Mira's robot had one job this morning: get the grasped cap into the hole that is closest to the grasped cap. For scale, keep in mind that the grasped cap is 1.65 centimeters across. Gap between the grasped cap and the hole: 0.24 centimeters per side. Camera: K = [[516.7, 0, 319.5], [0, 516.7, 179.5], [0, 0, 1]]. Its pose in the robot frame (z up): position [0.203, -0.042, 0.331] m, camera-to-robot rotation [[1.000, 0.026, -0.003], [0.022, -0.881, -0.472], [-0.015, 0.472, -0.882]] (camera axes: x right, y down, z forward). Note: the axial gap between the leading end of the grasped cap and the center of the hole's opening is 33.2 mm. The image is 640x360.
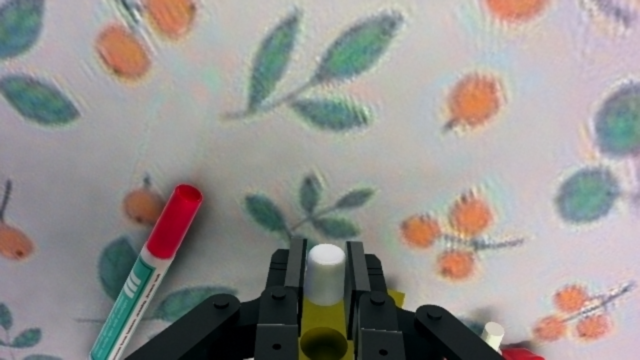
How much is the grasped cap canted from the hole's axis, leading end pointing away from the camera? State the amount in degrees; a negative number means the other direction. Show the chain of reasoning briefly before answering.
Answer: If it were straight, the grasped cap would be seen about 50° from end-on
It's seen about 48° from end-on
Its tail end leans 50 - 48 = 2° nearer to the camera, so its leading end points further from the camera
Answer: +2
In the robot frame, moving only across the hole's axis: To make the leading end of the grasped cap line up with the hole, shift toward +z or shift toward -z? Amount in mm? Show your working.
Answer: Move to the right ≈ 2.1 mm, along [1.00, -0.05, 0.06]
Move further from the camera ≈ 4.0 mm, along [0.06, 0.00, -1.00]
z: 2.1 × 0.06 + 4.0 × -1.0 = -3.9 mm
Answer: 3.9 mm -z
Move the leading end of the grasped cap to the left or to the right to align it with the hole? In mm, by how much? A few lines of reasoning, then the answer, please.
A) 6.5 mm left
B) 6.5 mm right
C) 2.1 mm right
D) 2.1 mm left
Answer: Leading end at [324, 291], hole at [323, 344]
Gap along the axis ≈ 33.2 mm
Pushed straight in, it lands at [318, 350]
Its miss has a component of 4.8 px to the left
Scale that way ≈ 2.26 px/mm
Offset = 4.8 / 2.26 = 2.1 mm
Answer: C
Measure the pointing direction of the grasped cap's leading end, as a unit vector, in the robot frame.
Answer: [-0.03, -1.00, -0.03]
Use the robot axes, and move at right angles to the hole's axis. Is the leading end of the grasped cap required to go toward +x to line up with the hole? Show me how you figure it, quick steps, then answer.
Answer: Move to the right ≈ 2.1 mm, along [1.00, -0.05, 0.06]
Move further from the camera ≈ 4.0 mm, along [0.06, 0.00, -1.00]
x: 2.1 × 1.0 + 4.0 × 0.06 = 2.3 mm
Answer: yes
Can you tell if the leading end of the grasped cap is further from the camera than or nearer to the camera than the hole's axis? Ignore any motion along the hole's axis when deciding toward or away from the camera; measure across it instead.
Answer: nearer
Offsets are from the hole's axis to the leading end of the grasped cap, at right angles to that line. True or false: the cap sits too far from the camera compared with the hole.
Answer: False
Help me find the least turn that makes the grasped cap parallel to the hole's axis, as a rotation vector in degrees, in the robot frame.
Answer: [-2, 0, -1]
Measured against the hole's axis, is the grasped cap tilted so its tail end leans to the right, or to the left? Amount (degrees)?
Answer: 1 degree left
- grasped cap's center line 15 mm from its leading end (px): [326, 263]
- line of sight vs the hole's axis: 44 degrees
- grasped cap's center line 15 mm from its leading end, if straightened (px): [327, 262]
